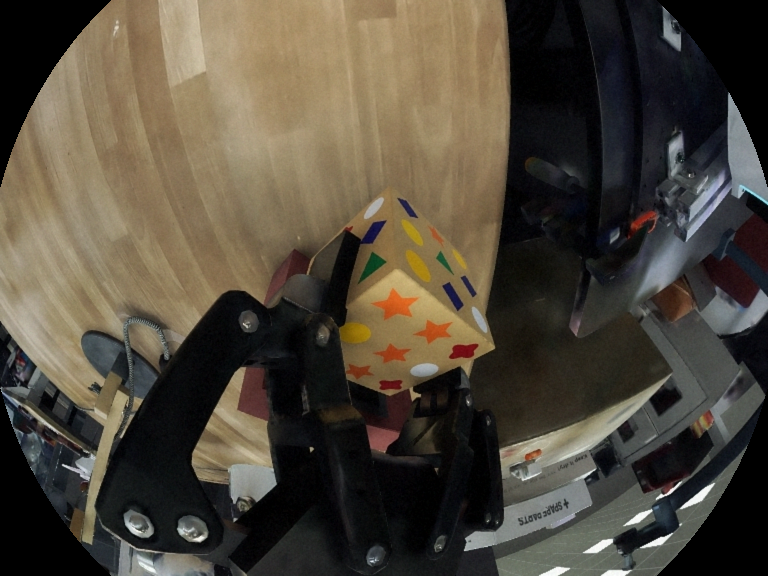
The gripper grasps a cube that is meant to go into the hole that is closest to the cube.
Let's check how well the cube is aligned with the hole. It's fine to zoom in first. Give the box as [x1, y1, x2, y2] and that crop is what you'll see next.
[130, 120, 510, 500]
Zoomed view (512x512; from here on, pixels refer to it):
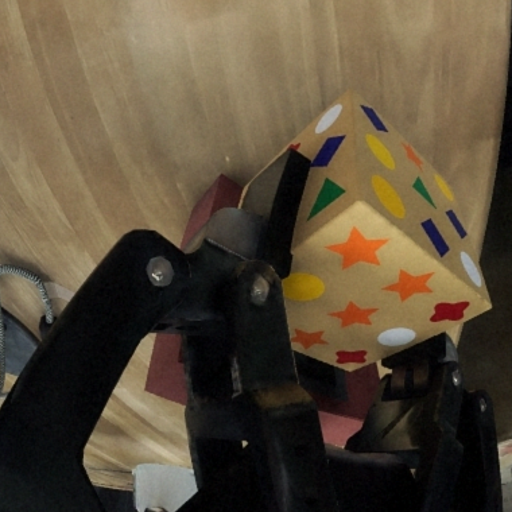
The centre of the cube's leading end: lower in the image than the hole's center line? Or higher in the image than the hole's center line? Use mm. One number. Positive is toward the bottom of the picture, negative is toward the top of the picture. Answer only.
-5.6
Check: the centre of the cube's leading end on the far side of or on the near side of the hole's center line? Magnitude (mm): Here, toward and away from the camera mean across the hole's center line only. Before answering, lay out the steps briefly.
Leading end at [293, 279], hole at [280, 308]
Gap along the axis ≈ 21.1 mm
Pushed straight in, it lands at [258, 307]
Its miss has a component of 16.7 px to the near side
Scale that way ≈ 1.54 px/mm
Offset = 16.7 / 1.54 = 10.8 mm
Answer: 10.8 mm to the near side
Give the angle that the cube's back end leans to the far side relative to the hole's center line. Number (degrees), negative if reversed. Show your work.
If it were straight, the cube would be seen about 57° from end-on
It's seen about 51° from end-on
Its back end leans 57 - 51 = 6° to the near side, so its leading end points to the far side
Answer: -6
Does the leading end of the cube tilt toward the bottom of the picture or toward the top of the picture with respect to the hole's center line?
Up
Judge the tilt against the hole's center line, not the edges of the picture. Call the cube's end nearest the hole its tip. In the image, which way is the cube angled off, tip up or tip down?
Tip up
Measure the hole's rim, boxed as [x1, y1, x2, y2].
[212, 229, 337, 388]
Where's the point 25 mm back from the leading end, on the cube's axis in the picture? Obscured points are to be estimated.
[343, 245]
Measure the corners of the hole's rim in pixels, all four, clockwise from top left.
[229, 229], [324, 286], [337, 388], [212, 340]
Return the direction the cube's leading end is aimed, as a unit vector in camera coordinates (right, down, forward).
[-0.71, 0.51, 0.48]
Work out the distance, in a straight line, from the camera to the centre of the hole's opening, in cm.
15.3 cm
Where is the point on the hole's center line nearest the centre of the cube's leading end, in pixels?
[314, 281]
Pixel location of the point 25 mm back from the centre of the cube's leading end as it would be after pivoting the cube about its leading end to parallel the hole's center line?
[343, 238]
